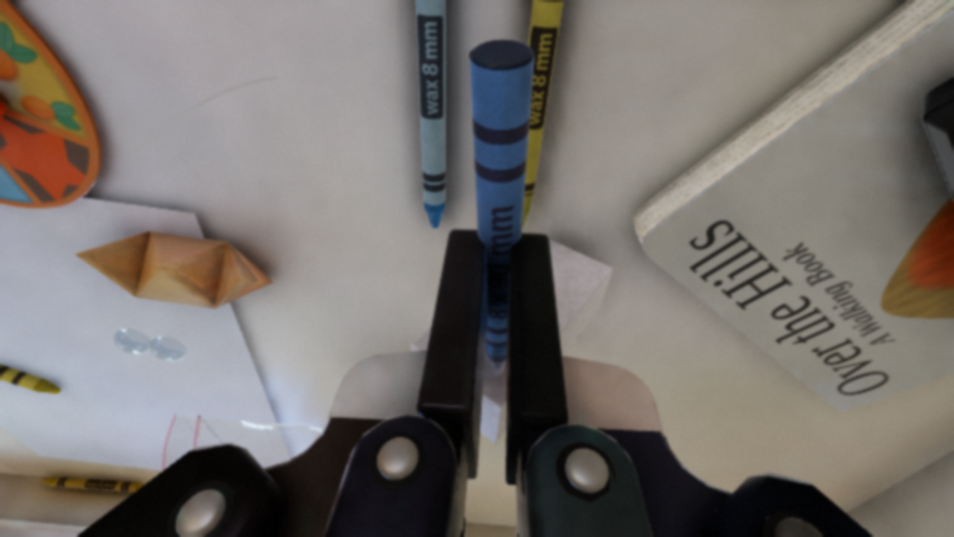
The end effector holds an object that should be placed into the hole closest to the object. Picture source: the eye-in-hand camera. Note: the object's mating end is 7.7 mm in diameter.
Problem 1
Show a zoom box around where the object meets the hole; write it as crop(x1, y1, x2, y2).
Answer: crop(410, 270, 560, 420)
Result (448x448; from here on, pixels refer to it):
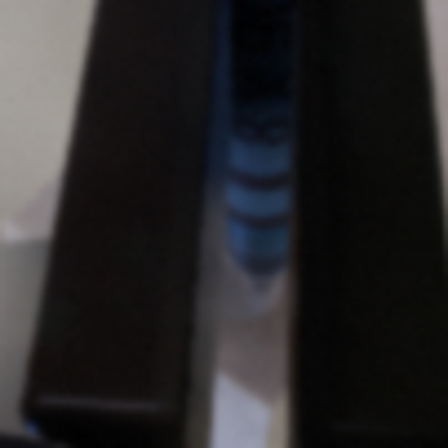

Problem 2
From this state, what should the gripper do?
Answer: Tilt the object's rear end 3° right and 11° away from the camera, pivoting on its leading end. Move the object 2.3 mm left. Then slide it straight in.
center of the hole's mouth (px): (237, 278)
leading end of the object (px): (261, 283)
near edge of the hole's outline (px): (232, 319)
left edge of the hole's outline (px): (190, 272)
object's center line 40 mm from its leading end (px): (264, 30)
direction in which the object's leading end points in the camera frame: [0.03, 0.62, 0.78]
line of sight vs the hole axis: 36°
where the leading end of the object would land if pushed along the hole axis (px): (261, 284)
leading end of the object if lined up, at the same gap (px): (237, 277)
